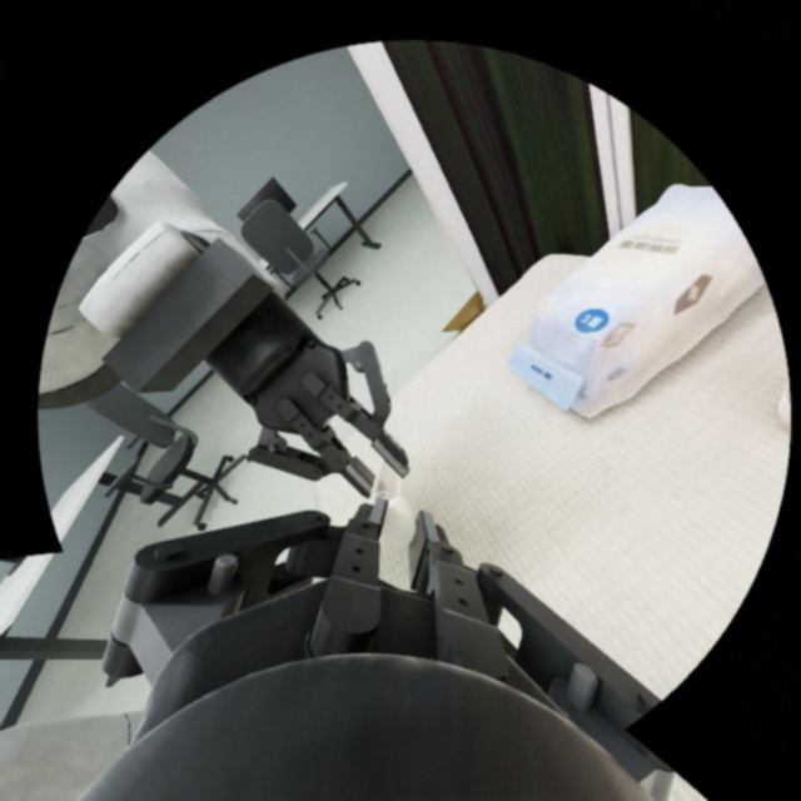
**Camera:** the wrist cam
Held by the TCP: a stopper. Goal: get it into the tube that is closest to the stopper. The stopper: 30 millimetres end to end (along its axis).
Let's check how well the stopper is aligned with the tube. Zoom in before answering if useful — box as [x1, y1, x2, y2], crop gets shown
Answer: [340, 440, 470, 570]
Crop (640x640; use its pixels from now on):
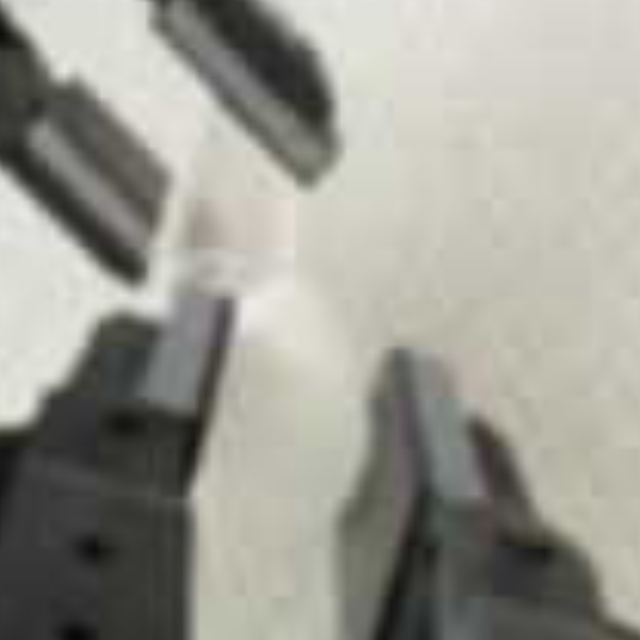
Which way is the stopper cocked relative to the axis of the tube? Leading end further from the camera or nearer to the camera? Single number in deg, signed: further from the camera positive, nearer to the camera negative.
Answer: 7.3
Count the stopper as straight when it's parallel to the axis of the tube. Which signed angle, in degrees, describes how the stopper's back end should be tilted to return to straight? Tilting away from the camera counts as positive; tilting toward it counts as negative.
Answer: +7.3°
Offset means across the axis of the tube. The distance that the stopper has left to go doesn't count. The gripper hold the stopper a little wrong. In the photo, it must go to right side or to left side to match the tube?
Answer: Left side
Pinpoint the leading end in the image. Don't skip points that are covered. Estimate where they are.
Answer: (285,345)
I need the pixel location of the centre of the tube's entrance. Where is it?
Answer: (212,332)
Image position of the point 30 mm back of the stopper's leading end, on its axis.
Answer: (280,440)
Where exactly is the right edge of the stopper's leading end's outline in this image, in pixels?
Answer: (350,352)
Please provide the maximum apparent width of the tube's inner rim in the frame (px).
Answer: 139 px
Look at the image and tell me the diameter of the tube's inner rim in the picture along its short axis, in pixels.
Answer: 134 px
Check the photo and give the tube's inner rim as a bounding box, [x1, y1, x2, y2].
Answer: [143, 264, 281, 399]
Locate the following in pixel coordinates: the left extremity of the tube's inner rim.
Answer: (143,325)
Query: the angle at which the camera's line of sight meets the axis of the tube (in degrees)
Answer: 24.9°
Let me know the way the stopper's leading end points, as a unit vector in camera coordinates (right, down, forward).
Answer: [0.01, 0.05, 1.00]
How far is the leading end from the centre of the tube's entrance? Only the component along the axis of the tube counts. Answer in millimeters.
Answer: 2.3 mm
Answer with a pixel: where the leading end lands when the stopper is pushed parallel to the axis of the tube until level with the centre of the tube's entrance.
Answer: (285,337)
